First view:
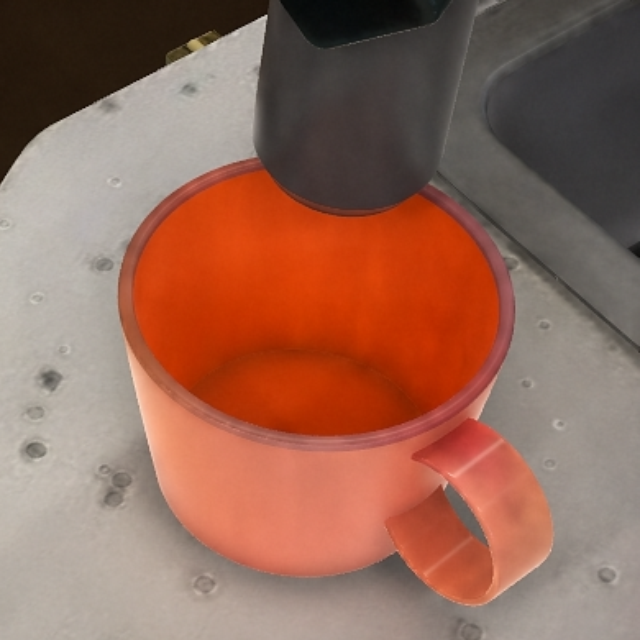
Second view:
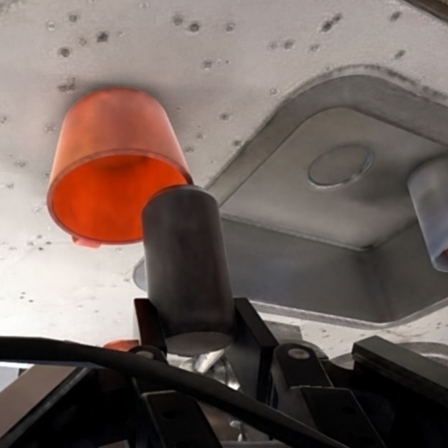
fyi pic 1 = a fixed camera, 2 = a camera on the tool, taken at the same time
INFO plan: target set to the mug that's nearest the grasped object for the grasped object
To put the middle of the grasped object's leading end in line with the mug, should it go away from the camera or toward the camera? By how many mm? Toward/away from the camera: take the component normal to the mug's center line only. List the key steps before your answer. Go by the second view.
The second view: leading end at (178, 203), mug at (120, 204)
The first view: leading end at (343, 157), mug at (316, 291)
Let g be the gap along the axis, d the offset away from the second view's camera, and s the offset to the right in the second view
s ≈ 21.5 mm
In the second view it looks 1.5 mm out along the axis: 0.78 g + 0.62 d - 0.04 s = 1.5
In the first view it looks 2.1 mm across the axis (right is positive): 0.97 d + 0.26 s = 2.1
Solving: g = 5.9 mm, d = -3.6 mm
Answer: Away, 3.6 mm
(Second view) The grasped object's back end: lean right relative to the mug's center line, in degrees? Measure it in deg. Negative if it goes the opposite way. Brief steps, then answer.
Leading end at (178, 203)
50 mm back along its center line: (193, 330)
If it were straight, that would be at (196, 326)
The difference has a component of 2.6 px left
At about 3.13 px/mm, that's 2.6 / 3.13 = 0.8 mm
Its back end leans asin(0.8 / 50) = 1° that way, so its leading end points right
Answer: -1
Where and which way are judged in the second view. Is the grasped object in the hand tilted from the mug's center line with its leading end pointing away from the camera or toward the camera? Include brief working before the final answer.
If it were straight, the grasped object would be seen about 52° from end-on
It's seen about 56° from end-on
Its back end leans 56 - 52 = 4° away from the camera, so its leading end points toward the camera
Answer: Toward
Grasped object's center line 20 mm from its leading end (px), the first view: (361, 60)
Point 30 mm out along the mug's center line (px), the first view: (331, 142)
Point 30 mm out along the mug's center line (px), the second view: (125, 270)
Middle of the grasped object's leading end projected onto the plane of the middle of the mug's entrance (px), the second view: (176, 191)
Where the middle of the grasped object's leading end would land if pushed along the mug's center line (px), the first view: (340, 185)
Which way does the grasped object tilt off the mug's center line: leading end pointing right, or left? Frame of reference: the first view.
Left
